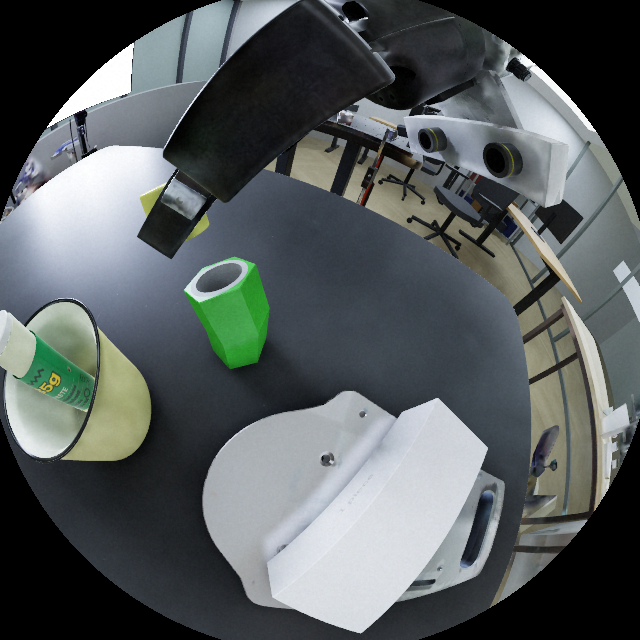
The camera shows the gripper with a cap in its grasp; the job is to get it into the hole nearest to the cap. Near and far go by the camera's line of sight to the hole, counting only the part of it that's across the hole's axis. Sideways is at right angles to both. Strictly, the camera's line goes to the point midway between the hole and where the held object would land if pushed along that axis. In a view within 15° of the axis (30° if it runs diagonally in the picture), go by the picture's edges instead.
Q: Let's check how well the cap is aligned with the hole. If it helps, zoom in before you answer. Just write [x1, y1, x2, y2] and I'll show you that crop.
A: [90, 120, 290, 320]
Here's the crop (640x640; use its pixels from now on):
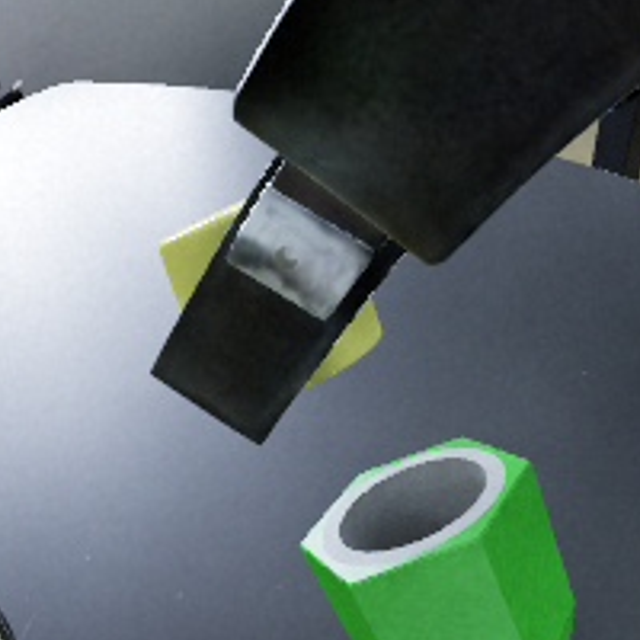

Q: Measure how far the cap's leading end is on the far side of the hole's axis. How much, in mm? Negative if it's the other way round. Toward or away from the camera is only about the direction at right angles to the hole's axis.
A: -2
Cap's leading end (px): (299, 365)
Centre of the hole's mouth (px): (411, 501)
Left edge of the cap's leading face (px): (220, 404)
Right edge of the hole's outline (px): (483, 467)
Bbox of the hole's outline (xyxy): [338, 457, 486, 552]
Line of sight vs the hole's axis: 63°
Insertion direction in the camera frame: [0.10, 0.71, 0.70]
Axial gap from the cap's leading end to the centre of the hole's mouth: 34 mm
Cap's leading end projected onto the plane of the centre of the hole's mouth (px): (368, 527)
